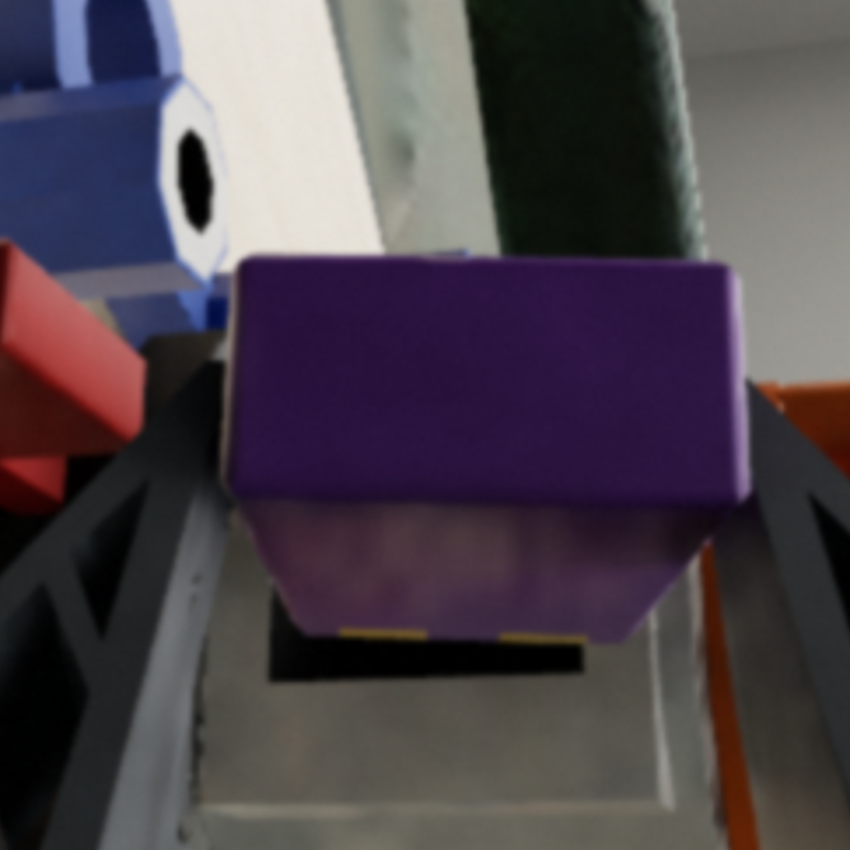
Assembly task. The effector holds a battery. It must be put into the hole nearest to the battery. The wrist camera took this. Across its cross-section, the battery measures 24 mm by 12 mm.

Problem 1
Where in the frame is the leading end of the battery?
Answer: [463, 556]

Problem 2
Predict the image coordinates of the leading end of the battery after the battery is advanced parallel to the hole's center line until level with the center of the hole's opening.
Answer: [497, 593]

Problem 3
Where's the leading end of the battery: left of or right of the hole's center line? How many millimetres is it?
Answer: Right, 6.1 mm

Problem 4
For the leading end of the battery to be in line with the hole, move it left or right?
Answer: Left

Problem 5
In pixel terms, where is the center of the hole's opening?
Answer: [421, 593]

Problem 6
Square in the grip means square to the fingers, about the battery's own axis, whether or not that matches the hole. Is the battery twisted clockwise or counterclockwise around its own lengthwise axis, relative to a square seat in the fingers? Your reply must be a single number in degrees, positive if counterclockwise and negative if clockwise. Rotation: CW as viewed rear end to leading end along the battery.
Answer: 0

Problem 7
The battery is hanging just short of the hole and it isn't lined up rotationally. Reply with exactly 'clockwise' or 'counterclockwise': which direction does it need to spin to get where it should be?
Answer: counterclockwise

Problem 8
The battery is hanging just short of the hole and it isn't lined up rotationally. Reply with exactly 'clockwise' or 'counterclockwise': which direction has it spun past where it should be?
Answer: clockwise

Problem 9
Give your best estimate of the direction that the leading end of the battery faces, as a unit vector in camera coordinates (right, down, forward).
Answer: [0.05, 0.34, 0.94]

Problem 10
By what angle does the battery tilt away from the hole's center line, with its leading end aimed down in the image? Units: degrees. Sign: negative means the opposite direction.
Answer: -3

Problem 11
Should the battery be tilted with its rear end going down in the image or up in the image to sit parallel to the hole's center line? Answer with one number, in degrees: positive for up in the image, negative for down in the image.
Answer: 3

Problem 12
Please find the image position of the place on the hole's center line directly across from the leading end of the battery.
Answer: [380, 557]

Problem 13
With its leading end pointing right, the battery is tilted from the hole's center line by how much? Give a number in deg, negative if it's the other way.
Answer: -13

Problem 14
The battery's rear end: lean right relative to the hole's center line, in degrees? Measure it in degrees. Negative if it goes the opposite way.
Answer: 13

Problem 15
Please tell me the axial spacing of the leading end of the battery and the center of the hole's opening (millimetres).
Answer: 12.8 mm
